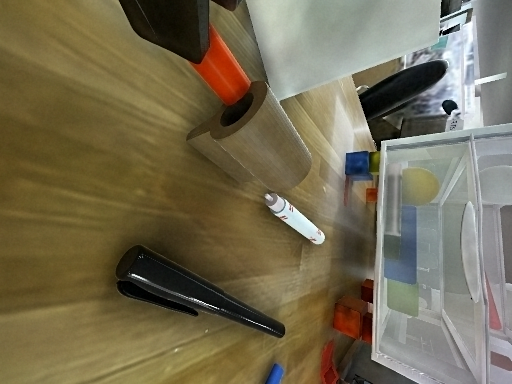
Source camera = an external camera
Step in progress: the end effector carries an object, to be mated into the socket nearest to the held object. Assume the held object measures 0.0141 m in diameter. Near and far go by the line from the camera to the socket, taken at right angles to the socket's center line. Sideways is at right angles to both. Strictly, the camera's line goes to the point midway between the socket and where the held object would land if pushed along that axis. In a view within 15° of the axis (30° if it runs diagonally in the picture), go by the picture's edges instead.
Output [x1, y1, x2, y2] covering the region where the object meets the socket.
[170, 10, 310, 150]
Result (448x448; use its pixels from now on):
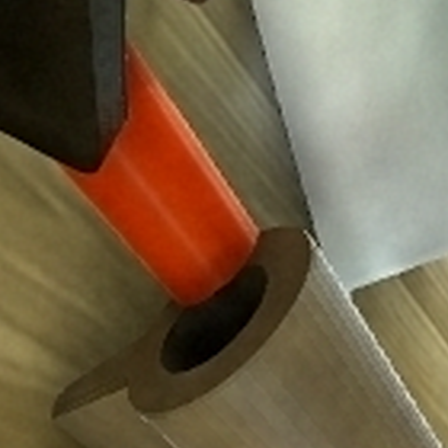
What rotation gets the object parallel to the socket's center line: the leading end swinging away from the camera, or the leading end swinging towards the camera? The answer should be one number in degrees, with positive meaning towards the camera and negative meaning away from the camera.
0
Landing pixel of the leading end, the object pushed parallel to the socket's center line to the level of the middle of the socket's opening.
(217, 267)
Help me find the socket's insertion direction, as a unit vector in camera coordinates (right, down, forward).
[0.57, 0.46, 0.68]
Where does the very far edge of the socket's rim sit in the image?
(195, 296)
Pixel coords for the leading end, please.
(216, 266)
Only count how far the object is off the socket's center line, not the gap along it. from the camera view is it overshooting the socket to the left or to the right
to the right
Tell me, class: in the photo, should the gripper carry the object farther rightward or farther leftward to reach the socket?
It should carry it farther leftward.
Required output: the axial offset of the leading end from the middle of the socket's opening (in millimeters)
0.1 mm
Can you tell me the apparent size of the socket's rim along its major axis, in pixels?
142 px
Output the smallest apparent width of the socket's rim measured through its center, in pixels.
57 px
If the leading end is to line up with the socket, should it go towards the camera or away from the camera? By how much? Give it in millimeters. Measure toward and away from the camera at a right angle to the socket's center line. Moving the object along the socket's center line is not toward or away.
towards, 10.5 mm
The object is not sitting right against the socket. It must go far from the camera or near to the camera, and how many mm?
Near to the camera, by 10.5 mm.
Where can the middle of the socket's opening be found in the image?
(211, 317)
